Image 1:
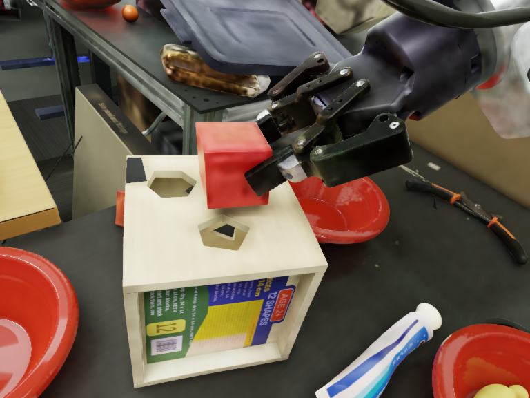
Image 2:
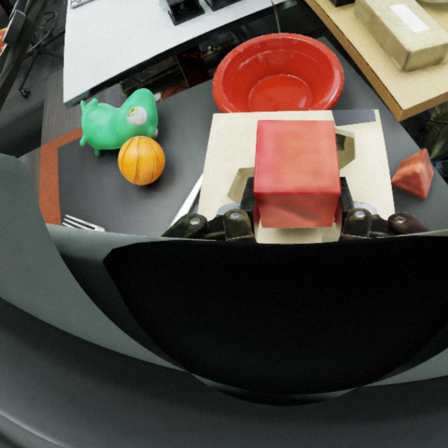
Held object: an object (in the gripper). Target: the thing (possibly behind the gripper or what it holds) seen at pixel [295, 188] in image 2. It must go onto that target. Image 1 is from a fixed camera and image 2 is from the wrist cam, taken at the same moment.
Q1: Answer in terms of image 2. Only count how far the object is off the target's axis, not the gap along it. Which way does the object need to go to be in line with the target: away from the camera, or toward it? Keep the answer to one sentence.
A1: It needs to go away from the camera.
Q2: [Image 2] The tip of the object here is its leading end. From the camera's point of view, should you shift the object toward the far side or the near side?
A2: The far side
